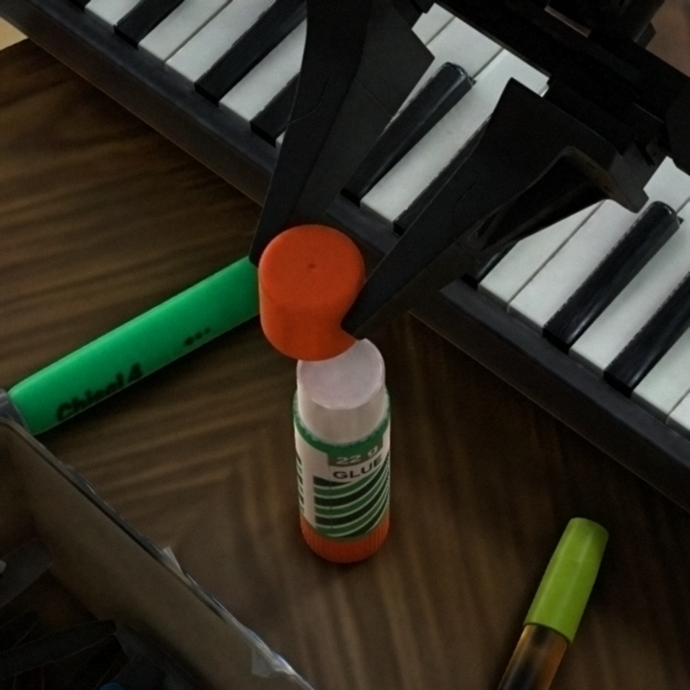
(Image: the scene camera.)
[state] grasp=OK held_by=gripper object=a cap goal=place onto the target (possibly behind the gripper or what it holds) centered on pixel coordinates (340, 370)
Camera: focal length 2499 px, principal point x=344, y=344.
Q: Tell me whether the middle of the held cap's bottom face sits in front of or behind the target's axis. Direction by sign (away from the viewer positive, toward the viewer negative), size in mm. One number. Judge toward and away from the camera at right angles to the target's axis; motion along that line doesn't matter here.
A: -3
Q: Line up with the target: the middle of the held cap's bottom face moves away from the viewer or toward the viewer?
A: Away
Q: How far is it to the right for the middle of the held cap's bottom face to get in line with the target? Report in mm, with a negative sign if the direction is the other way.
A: 7
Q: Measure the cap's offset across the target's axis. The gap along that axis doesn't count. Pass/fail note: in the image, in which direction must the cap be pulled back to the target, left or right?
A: Right
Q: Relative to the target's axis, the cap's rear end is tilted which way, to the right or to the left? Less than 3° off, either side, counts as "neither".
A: neither
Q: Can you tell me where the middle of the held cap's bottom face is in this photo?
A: x=312, y=315
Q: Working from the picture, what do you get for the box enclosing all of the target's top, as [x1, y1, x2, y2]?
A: [296, 331, 384, 409]
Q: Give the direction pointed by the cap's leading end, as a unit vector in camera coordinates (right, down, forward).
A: [0.01, 0.48, 0.88]
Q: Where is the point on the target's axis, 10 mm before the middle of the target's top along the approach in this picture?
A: x=340, y=352
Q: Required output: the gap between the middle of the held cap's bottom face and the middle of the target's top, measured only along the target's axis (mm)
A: 35 mm
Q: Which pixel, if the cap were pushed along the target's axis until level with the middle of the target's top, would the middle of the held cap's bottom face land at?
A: x=315, y=380
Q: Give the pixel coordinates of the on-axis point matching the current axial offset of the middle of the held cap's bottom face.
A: x=339, y=305
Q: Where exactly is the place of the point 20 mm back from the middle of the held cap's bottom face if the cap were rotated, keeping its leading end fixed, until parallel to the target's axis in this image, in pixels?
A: x=311, y=275
